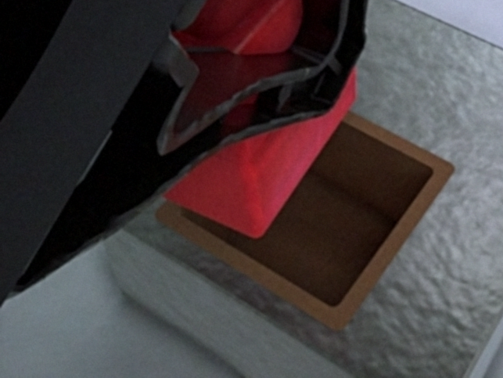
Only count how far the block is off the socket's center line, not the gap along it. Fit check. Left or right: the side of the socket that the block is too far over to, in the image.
Left
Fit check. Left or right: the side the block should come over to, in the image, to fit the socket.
Right
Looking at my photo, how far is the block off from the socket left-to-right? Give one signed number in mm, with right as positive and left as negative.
-13.4 mm
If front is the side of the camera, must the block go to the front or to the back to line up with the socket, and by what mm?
To the back, 2.6 mm.
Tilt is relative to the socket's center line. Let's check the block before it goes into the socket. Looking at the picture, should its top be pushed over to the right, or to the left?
Right
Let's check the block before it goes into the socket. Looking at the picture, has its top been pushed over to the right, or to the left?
Left
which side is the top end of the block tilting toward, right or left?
left
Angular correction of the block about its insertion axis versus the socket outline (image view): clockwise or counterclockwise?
clockwise
